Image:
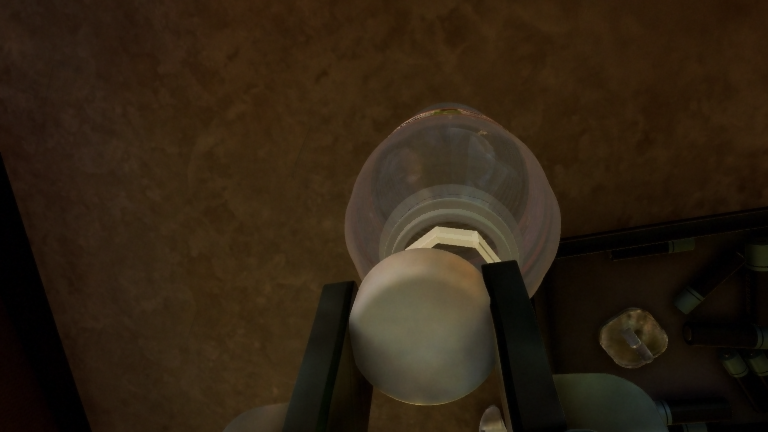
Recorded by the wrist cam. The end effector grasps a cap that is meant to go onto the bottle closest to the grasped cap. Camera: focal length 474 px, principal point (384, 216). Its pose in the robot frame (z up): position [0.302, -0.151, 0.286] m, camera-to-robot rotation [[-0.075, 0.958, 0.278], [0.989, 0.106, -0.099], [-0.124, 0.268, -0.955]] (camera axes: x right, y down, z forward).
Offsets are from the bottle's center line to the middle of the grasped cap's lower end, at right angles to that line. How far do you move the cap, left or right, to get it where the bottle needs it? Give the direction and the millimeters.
5.0 mm right

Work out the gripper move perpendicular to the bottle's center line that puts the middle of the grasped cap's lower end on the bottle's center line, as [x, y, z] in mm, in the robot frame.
[-3.4, 4.8, 0.0]

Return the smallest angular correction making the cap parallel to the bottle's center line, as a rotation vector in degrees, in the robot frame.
[1, 2, 0]

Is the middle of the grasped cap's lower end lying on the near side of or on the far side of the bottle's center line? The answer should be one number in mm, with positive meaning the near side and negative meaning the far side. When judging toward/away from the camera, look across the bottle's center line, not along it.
-3.0

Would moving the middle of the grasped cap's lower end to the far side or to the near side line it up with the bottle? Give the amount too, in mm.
Near side, 3.0 mm

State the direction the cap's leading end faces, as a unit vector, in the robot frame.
[0.03, -0.02, -1.00]

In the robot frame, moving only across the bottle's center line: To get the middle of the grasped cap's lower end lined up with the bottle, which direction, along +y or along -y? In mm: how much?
+y, 4.8 mm

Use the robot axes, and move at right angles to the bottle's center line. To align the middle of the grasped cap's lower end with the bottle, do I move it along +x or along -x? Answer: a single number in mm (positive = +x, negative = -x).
-3.4
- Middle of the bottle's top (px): (450, 286)
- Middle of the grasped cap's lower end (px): (424, 314)
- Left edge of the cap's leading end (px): (354, 311)
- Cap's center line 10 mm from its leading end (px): (423, 339)
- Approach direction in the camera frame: [0.12, -0.27, 0.96]
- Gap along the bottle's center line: 7.3 mm
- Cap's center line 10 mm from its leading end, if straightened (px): (422, 340)
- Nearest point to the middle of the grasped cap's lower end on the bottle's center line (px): (450, 302)
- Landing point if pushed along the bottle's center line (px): (426, 298)
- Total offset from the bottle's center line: 5.9 mm
